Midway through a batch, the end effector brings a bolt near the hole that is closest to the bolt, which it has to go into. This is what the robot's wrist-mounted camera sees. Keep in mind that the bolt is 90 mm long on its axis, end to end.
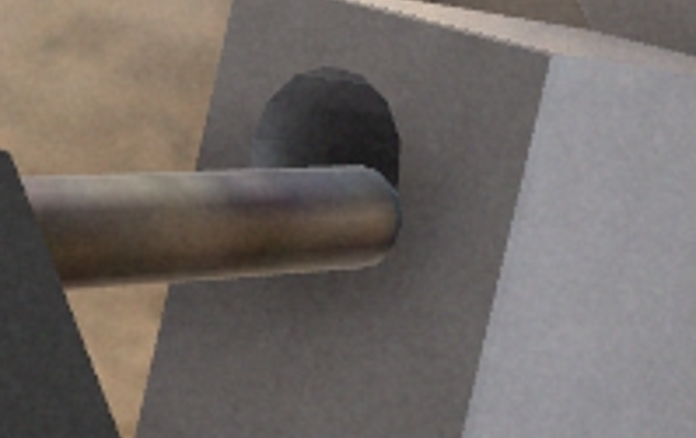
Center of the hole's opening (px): (323, 160)
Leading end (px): (373, 216)
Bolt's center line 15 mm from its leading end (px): (191, 226)
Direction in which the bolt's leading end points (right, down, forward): [0.70, 0.02, 0.72]
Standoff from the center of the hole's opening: 1 mm
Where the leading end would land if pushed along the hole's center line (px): (386, 216)

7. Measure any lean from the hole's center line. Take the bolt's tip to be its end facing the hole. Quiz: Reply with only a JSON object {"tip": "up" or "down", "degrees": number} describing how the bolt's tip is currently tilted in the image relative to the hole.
{"tip": "up", "degrees": 4}

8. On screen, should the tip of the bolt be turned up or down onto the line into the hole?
down

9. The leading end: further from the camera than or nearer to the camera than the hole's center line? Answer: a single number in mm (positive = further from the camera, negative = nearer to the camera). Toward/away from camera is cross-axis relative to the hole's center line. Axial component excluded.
-5

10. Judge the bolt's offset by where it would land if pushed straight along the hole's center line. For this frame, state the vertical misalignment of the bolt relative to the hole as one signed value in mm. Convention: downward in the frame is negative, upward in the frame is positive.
-3 mm

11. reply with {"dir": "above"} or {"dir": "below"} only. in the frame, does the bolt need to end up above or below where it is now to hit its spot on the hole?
{"dir": "above"}

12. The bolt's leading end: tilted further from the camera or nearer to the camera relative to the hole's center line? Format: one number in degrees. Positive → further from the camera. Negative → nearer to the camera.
-3

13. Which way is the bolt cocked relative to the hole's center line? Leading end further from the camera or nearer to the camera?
Nearer
